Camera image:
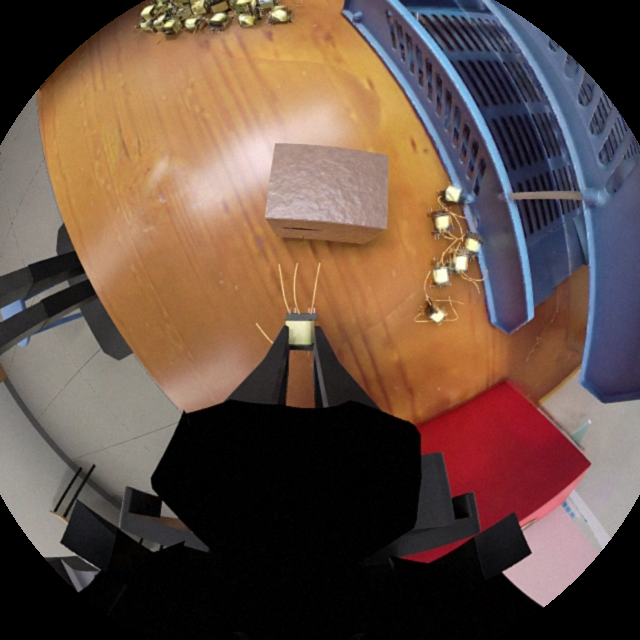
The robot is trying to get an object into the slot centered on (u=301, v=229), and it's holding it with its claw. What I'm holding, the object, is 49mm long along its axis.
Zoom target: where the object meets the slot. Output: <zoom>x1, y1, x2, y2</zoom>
<zoom>200, 180, 390, 370</zoom>
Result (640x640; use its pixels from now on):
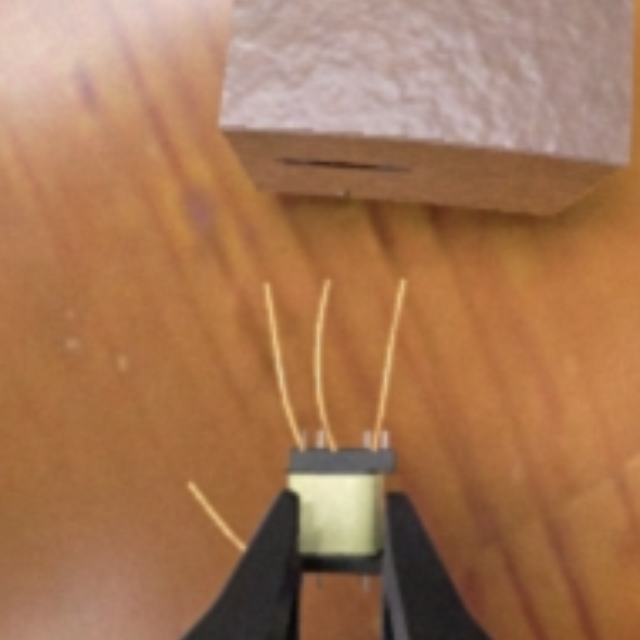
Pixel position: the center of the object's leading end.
[334, 280]
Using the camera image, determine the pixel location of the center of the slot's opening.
[340, 165]
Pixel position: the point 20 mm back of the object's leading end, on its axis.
[331, 407]
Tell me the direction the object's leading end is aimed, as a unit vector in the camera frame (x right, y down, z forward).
[0.01, -1.00, 0.00]
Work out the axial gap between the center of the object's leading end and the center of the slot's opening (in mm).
20.9 mm
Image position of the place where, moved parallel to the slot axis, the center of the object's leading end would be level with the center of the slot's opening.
[344, 151]
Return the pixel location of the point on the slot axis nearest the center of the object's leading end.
[331, 285]
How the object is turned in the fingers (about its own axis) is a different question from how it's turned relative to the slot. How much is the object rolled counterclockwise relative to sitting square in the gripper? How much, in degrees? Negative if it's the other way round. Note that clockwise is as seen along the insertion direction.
+11
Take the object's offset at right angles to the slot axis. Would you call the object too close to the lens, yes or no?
Yes
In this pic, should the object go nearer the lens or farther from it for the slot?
Farther
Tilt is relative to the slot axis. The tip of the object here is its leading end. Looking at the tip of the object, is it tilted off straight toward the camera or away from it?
Away
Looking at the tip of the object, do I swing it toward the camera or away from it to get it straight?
Toward
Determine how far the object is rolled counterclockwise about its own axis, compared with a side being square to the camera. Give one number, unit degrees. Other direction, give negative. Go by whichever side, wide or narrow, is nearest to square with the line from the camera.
+12
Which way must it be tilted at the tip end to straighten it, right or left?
right
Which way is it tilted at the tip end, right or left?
left
